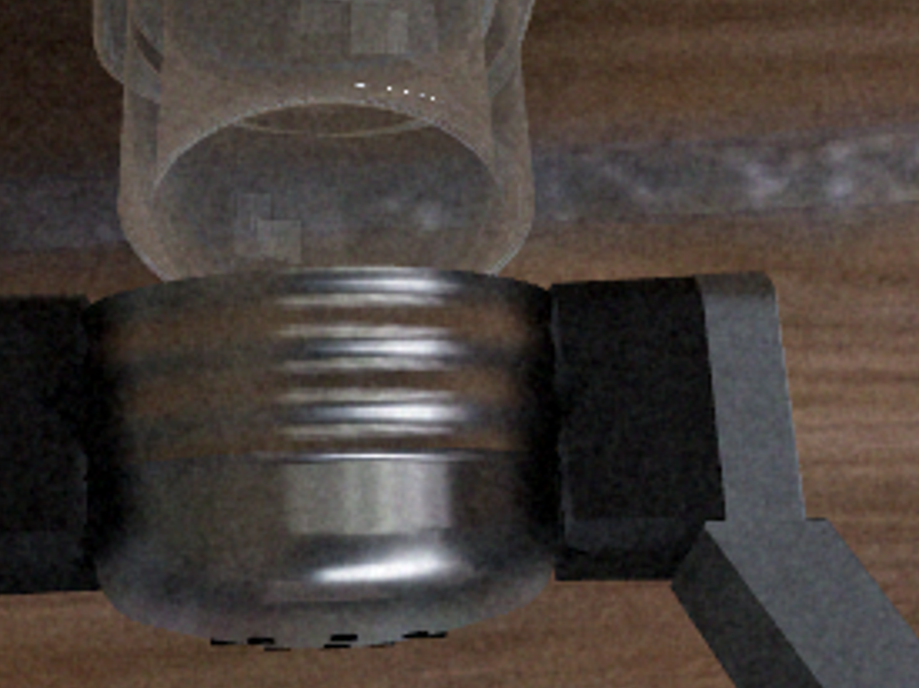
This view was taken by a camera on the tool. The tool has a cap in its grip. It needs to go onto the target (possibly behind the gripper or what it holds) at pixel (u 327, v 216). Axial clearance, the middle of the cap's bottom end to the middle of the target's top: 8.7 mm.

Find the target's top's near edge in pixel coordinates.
(325, 78)
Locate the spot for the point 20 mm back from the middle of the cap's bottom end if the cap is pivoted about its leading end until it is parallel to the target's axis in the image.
(323, 581)
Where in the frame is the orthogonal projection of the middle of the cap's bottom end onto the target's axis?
(329, 316)
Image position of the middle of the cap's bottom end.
(318, 314)
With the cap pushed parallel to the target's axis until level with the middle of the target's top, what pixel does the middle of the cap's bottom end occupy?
(316, 213)
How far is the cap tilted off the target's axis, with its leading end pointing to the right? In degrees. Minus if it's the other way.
-1
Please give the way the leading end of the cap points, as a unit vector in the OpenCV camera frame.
[-0.04, -0.97, 0.24]
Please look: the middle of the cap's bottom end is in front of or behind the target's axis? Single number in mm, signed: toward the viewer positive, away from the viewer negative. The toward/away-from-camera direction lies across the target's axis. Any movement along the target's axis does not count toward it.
0.3
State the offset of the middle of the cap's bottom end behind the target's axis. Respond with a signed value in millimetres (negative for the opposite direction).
-0.3
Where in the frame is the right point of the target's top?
(537, 211)
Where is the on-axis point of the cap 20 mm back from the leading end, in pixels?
(328, 610)
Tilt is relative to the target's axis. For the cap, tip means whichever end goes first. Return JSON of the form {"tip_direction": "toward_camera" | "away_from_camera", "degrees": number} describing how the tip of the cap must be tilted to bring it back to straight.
{"tip_direction": "away_from_camera", "degrees": 23}
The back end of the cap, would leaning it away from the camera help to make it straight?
No
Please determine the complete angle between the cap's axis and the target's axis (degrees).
23 deg
